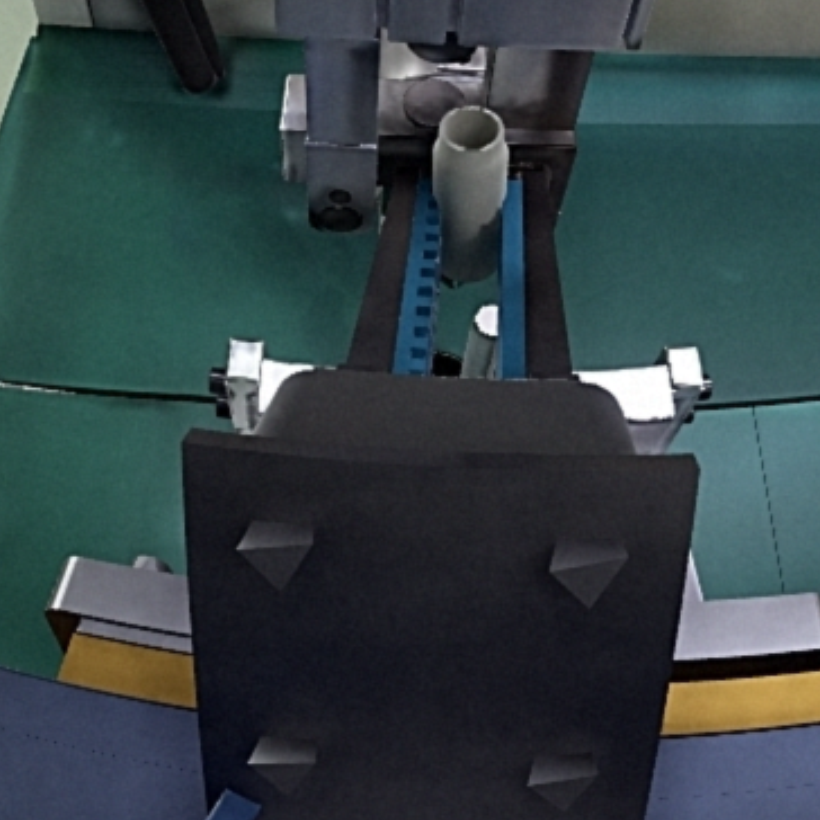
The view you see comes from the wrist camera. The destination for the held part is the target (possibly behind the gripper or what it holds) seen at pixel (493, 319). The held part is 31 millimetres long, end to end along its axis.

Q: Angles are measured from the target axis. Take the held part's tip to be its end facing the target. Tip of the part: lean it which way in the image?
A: Left

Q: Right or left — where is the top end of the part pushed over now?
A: It is pushed over to the left.

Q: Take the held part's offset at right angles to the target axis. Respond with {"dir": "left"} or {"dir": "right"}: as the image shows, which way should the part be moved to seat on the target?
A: {"dir": "right"}

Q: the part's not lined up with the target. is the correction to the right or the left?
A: to the right

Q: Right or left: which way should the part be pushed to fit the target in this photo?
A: It should be pushed to the right.

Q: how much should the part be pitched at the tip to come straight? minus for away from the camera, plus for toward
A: -5.2°

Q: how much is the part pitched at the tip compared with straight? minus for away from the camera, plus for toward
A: +5.2°

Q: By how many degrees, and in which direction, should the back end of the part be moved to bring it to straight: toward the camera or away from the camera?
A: 5.2°, toward the camera
